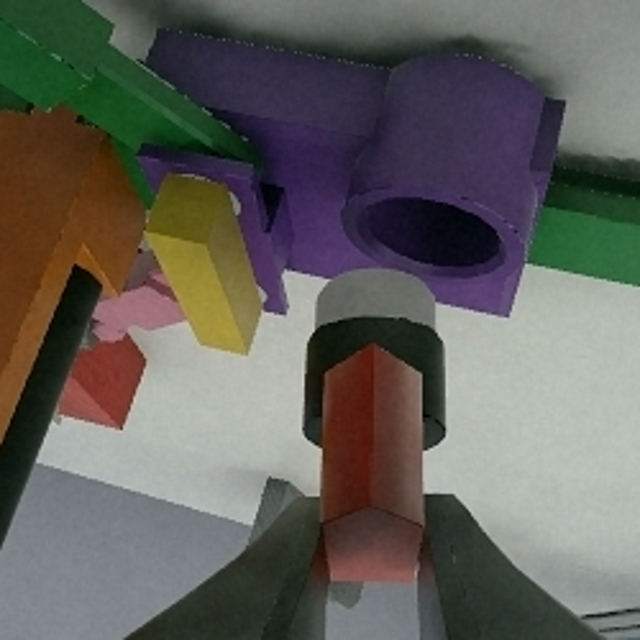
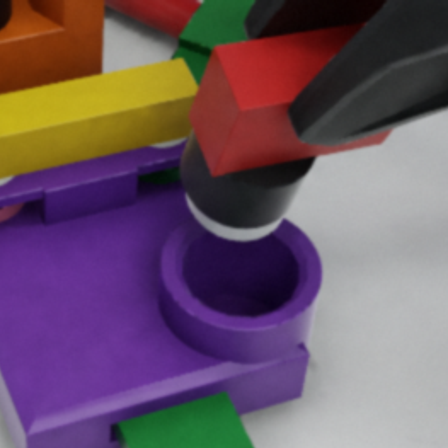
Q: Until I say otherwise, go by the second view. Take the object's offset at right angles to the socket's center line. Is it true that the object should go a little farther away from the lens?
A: No
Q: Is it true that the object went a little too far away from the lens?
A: Yes
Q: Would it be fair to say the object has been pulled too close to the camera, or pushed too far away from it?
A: pushed
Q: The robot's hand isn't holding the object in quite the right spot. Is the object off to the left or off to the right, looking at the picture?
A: It's off to the left.
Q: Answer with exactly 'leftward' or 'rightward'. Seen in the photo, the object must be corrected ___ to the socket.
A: rightward
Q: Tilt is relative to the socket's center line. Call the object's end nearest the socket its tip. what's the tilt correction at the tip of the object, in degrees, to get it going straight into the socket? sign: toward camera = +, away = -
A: +10°
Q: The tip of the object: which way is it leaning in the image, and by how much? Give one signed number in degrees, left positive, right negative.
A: 10°
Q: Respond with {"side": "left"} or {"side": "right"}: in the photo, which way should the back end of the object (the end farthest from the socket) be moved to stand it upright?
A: {"side": "left"}
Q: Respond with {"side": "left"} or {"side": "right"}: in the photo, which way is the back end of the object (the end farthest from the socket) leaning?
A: {"side": "right"}
